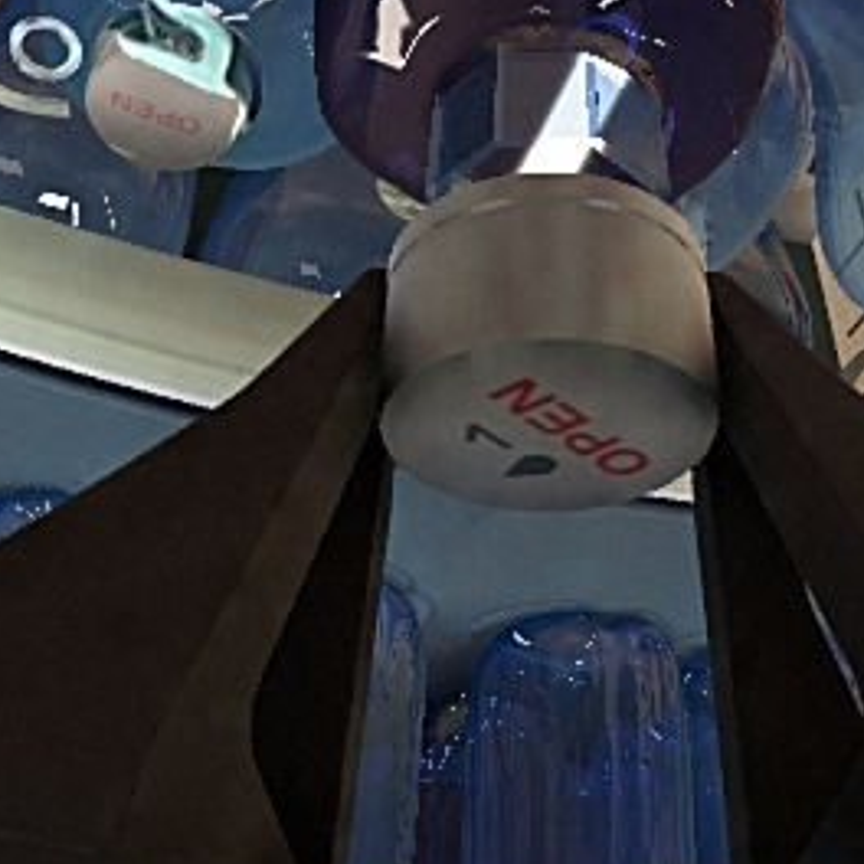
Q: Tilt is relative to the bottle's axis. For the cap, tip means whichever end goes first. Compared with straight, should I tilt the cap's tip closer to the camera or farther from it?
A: Farther from the camera.
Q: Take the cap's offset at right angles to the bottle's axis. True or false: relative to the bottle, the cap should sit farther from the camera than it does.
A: False
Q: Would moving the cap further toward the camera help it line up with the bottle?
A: Yes
